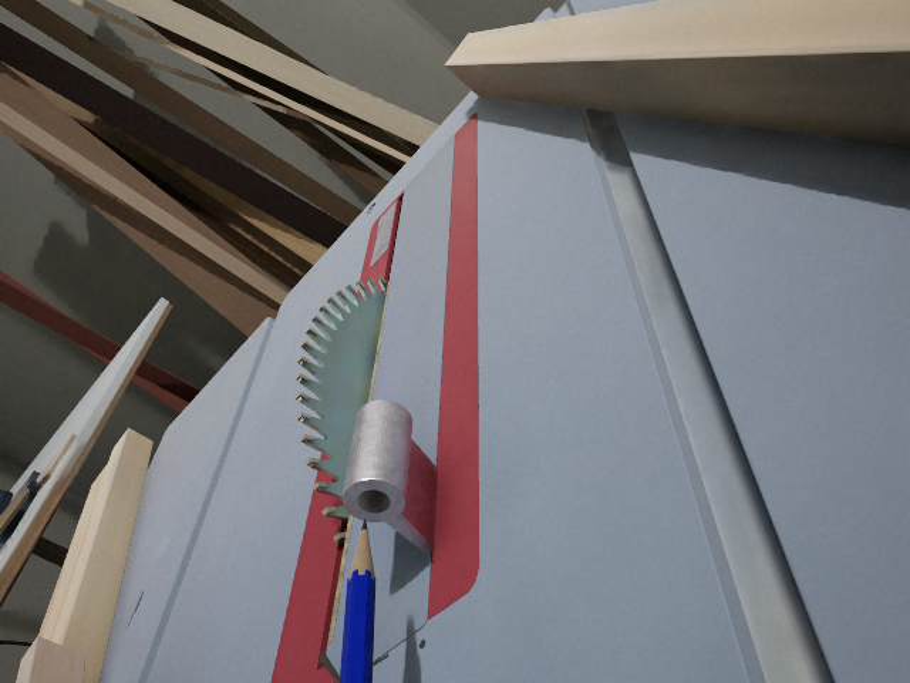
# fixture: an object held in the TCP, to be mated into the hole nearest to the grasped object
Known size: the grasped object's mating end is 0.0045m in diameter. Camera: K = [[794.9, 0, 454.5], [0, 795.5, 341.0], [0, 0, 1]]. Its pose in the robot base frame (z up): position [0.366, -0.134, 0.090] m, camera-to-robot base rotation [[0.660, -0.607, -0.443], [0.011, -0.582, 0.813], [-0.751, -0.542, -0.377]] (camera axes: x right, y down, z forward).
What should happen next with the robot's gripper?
Swing the object's rear end 3° to the left and 6° further from the camera, pivoting on its leading end. Shift the object 0.17 cm to the right and 0.42 cm further from the camera. Then slide it straight in.

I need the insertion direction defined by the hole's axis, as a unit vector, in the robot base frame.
[0.01, 1.00, 0.00]

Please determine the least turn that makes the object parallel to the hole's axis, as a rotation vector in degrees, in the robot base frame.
[0, 0, -6]

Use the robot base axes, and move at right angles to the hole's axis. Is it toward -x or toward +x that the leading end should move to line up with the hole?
-x

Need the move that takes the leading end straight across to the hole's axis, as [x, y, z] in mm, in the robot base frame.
[-2.6, 0.0, -3.7]

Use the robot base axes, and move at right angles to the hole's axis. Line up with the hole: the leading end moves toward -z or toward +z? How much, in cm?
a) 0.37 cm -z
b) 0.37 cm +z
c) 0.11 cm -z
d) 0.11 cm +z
a

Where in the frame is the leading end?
(365, 519)

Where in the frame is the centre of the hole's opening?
(373, 501)

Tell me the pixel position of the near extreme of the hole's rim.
(375, 489)

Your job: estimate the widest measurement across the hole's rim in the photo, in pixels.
33

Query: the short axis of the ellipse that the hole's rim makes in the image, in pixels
23

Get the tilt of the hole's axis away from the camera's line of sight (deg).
48

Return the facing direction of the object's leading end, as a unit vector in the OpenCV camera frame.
[-0.06, -0.51, 0.86]

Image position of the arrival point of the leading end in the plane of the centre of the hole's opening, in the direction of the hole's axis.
(369, 490)

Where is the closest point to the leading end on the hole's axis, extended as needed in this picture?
(370, 530)
